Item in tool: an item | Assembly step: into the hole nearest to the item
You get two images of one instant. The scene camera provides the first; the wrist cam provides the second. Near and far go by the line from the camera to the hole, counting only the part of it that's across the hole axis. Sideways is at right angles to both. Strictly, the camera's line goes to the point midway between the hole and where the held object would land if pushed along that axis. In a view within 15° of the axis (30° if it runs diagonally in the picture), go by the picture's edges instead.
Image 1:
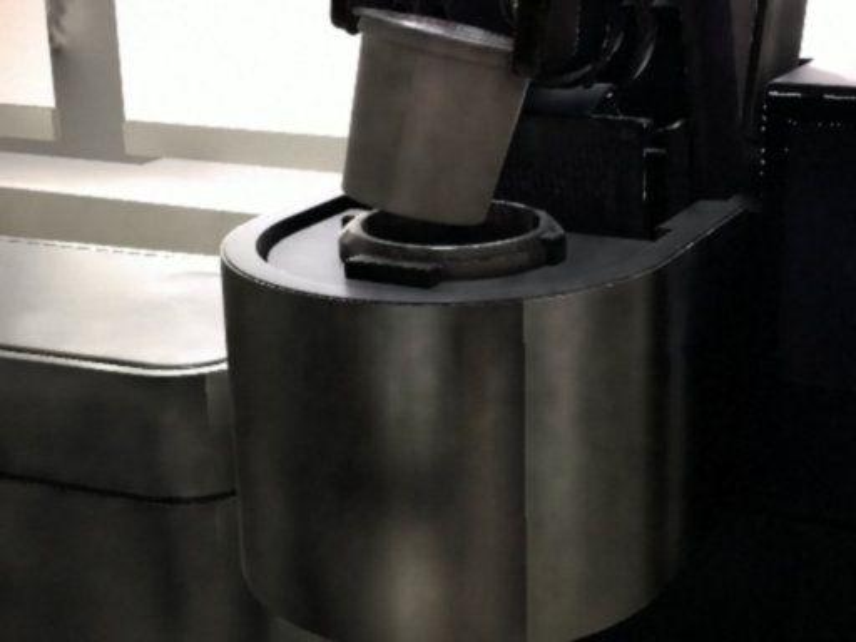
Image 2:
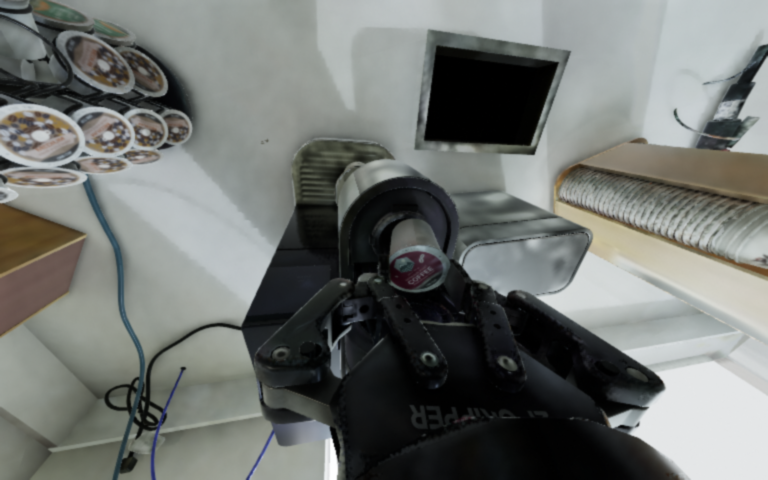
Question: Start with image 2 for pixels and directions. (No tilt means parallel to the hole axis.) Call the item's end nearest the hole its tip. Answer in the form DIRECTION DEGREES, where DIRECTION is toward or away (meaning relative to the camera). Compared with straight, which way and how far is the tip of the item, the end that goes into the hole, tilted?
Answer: toward 2

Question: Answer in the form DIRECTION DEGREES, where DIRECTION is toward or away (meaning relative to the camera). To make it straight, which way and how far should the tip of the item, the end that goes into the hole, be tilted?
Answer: away 2

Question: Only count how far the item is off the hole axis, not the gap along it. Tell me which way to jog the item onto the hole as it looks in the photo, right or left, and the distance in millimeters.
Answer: Left, 10 millimeters

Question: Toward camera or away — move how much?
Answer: 4 mm away from the camera.

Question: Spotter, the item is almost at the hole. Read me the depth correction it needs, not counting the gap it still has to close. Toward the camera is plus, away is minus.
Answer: -4 mm

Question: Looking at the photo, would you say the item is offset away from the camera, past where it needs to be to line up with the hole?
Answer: No

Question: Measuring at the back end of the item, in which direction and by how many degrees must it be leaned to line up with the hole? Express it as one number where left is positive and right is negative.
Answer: -14°

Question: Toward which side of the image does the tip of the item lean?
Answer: Right

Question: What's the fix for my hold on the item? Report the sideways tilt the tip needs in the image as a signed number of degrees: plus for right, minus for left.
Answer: -14°
